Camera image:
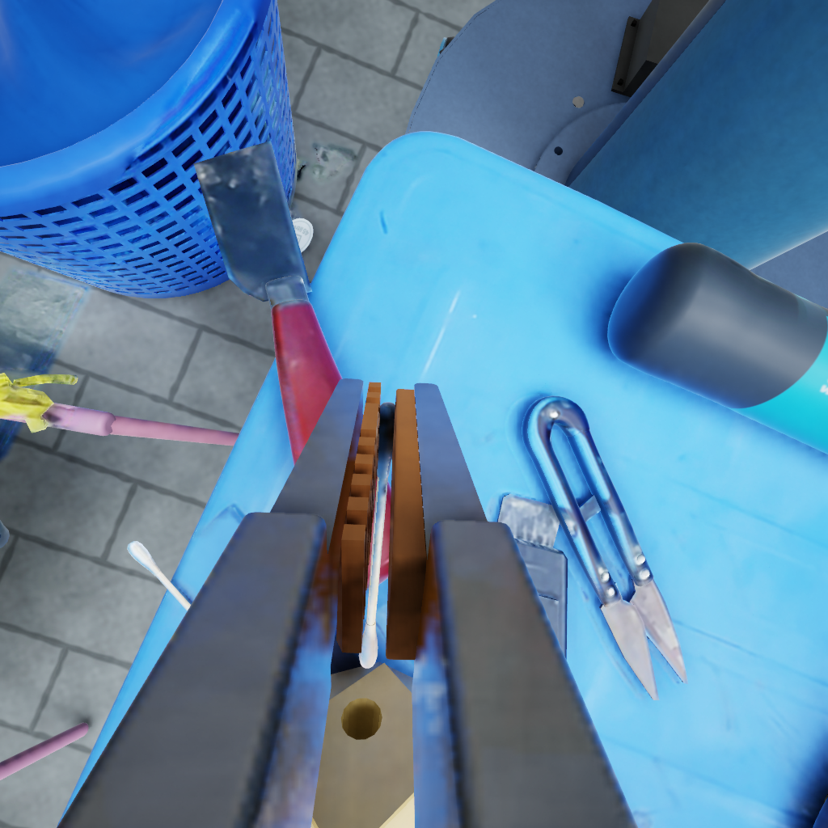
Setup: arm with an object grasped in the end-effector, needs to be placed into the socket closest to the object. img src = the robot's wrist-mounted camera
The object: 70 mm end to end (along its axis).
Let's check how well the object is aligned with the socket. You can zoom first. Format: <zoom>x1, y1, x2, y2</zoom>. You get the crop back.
<zoom>230, 570, 460, 800</zoom>
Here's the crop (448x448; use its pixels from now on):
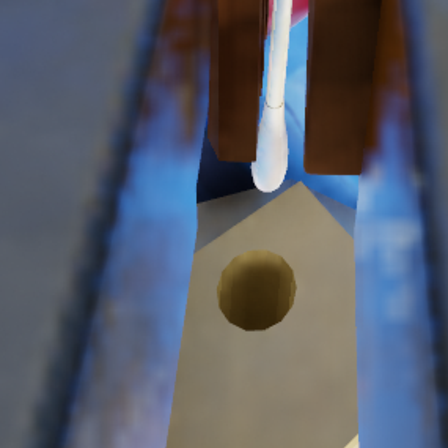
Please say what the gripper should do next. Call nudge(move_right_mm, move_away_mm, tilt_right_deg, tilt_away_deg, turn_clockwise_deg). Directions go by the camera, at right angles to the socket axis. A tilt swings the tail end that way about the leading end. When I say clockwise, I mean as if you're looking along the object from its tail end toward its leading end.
nudge(-0.2, -1.7, 0, 7, 0)
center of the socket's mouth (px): [256, 288]
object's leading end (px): [267, 183]
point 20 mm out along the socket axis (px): [267, 169]
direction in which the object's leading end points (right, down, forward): [-0.10, 0.91, 0.41]
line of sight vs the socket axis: 36.1°
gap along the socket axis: 15.9 mm
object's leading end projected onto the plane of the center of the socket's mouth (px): [259, 275]
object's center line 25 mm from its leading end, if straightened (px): [282, 18]
